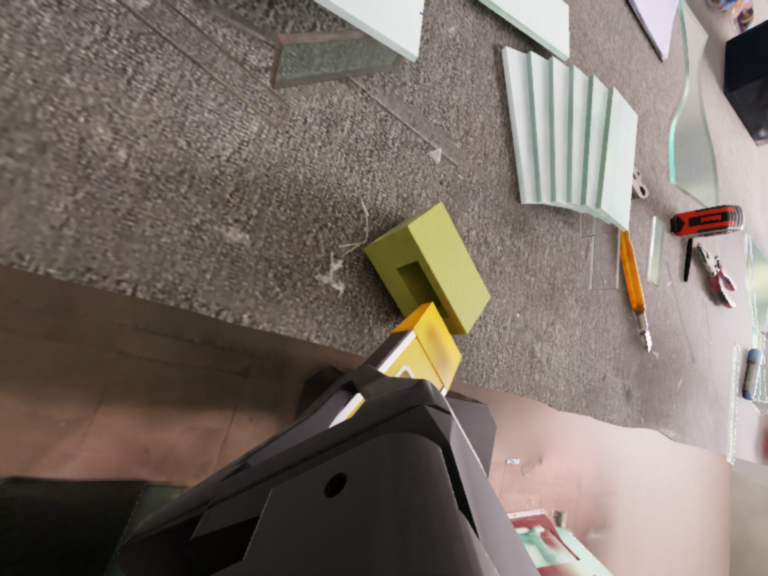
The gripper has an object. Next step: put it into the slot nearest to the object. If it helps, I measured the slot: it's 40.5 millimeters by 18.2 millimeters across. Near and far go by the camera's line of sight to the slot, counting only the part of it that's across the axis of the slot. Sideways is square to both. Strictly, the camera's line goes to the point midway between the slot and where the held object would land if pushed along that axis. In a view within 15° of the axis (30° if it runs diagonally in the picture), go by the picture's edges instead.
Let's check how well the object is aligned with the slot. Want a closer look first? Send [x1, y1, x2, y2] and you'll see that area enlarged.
[340, 200, 560, 420]
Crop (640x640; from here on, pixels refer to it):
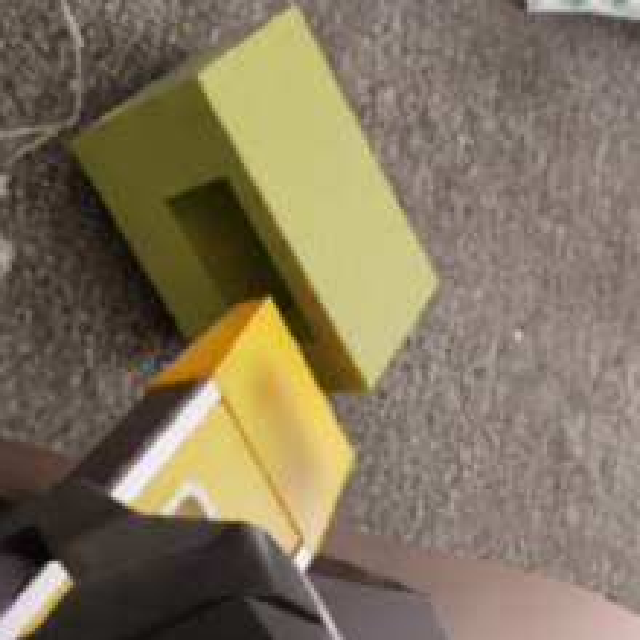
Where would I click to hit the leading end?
(297, 378)
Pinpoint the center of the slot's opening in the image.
(240, 269)
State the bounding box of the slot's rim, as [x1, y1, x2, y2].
[164, 176, 318, 351]
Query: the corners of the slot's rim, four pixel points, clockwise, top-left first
(164, 199), (225, 176), (318, 341), (253, 351)
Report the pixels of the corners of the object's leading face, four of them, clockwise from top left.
(239, 302), (270, 293), (356, 455), (322, 457)
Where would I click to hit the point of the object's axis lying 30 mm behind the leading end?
(228, 471)
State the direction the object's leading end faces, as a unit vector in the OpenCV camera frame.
[0.56, -0.45, 0.69]
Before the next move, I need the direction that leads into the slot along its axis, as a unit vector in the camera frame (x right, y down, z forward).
[0.57, -0.51, 0.64]
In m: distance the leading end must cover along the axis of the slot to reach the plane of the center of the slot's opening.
0.0092 m
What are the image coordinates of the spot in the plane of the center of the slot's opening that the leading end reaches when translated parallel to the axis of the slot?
(316, 352)
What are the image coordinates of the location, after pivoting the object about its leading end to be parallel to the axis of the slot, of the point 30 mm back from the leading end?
(225, 478)
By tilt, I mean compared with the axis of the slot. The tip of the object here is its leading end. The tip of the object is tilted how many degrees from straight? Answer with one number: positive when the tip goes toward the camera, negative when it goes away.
-4.3°
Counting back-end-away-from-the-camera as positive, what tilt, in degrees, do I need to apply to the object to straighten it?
4.3 degrees
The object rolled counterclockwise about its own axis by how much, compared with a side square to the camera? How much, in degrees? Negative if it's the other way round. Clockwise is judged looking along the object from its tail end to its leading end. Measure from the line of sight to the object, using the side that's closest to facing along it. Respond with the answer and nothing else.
-33.7
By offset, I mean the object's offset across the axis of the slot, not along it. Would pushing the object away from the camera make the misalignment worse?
Yes
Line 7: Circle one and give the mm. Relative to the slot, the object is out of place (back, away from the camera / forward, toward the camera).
Back, away from the camera, 5.0 mm
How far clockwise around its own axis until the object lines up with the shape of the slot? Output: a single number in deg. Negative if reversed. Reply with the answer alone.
0.4
